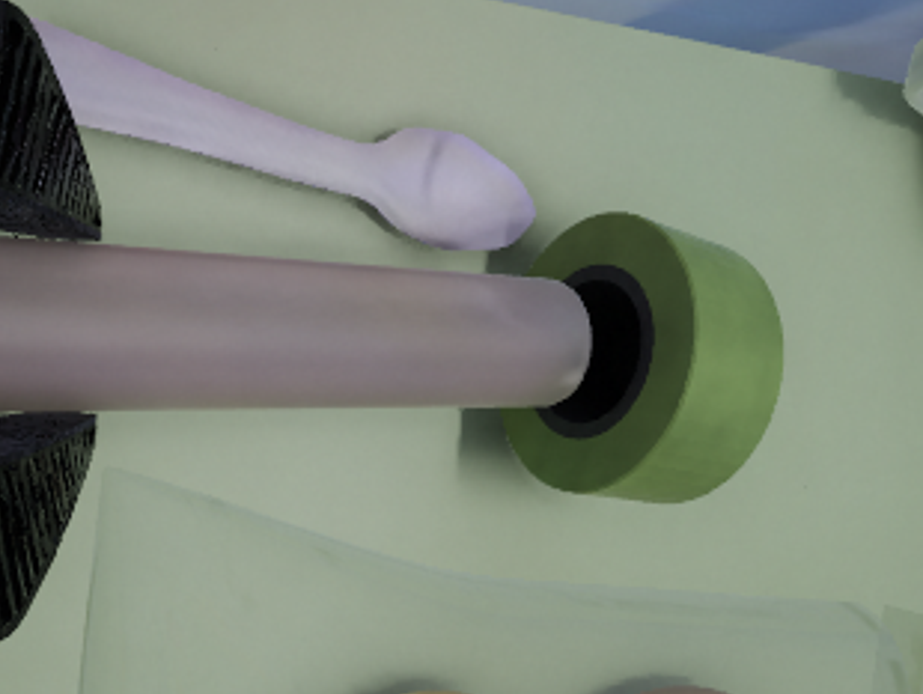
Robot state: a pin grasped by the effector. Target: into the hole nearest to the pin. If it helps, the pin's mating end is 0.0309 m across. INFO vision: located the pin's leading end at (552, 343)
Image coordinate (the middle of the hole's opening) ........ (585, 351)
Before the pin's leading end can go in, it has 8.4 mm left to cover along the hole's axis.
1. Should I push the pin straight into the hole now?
Not yet. Swing the pin's back end 8.8 deg toward the top of the picture, pivoting on its leading end. Shift the pin 2.8 mm toward the viewer. Then guide it straight in.
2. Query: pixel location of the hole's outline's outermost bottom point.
(568, 423)
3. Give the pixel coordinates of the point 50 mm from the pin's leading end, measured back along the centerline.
(371, 336)
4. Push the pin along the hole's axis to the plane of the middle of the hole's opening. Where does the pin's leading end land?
(578, 349)
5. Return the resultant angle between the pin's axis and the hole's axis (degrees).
8.8 deg
